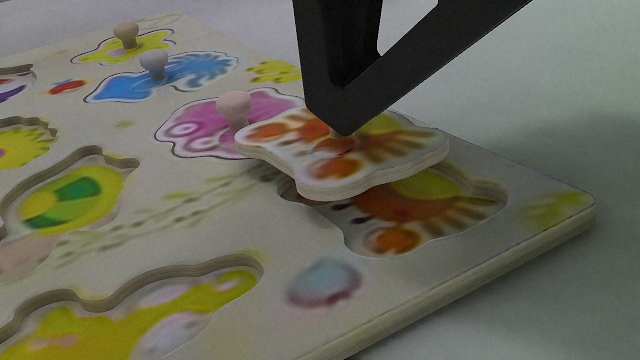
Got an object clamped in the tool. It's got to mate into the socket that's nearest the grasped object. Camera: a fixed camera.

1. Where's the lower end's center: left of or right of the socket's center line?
Left
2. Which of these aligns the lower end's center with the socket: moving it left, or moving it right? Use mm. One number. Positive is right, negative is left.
11
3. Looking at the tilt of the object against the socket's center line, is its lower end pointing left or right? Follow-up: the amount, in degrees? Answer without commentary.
0°
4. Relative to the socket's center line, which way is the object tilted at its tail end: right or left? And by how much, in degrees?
0°
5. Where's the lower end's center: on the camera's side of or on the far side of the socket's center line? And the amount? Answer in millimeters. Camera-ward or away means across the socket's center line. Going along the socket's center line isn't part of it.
Far side, 15 mm
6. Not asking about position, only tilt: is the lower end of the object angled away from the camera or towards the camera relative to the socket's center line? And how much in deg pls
Towards, 1°
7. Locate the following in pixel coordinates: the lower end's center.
(336, 147)
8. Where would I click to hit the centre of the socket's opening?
(384, 191)
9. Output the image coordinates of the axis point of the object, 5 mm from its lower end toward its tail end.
(334, 131)
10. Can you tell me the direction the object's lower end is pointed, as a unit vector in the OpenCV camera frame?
[0.15, 0.89, 0.43]
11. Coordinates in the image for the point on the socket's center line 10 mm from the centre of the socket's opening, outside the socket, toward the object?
(380, 157)
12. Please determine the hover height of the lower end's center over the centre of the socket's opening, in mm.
8 mm
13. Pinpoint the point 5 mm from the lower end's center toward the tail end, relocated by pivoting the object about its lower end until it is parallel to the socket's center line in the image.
(334, 131)
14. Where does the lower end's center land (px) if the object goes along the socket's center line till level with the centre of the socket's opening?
(340, 172)
